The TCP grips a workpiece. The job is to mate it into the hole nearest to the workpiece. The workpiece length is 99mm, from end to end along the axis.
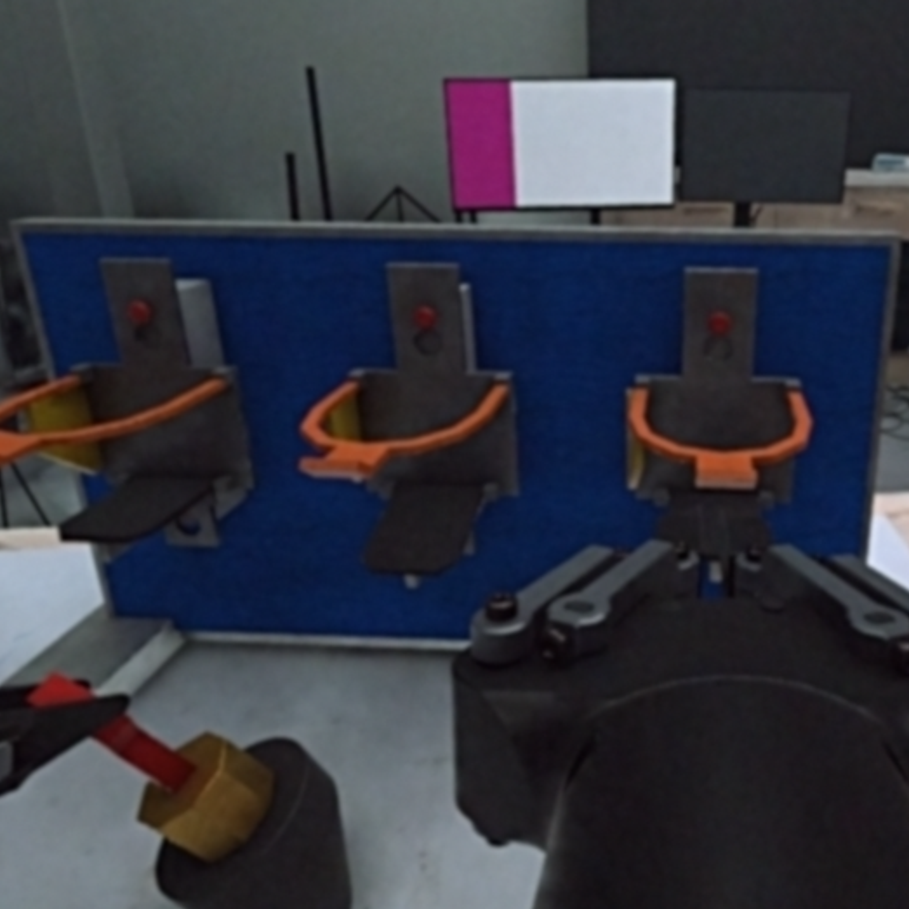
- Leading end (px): (234, 812)
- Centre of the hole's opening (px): (233, 811)
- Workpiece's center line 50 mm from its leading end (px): (146, 754)
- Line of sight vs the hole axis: 51.3°
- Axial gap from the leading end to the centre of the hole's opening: 1.8 mm
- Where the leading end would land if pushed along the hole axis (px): (237, 814)

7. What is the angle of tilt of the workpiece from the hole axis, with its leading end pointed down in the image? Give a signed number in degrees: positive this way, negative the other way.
-4.7

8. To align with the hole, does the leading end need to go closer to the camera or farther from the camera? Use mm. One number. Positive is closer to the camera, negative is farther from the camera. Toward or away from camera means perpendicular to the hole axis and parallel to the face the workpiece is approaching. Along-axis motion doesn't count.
-3.6

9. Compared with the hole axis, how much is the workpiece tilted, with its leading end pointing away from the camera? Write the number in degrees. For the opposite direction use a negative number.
0.4
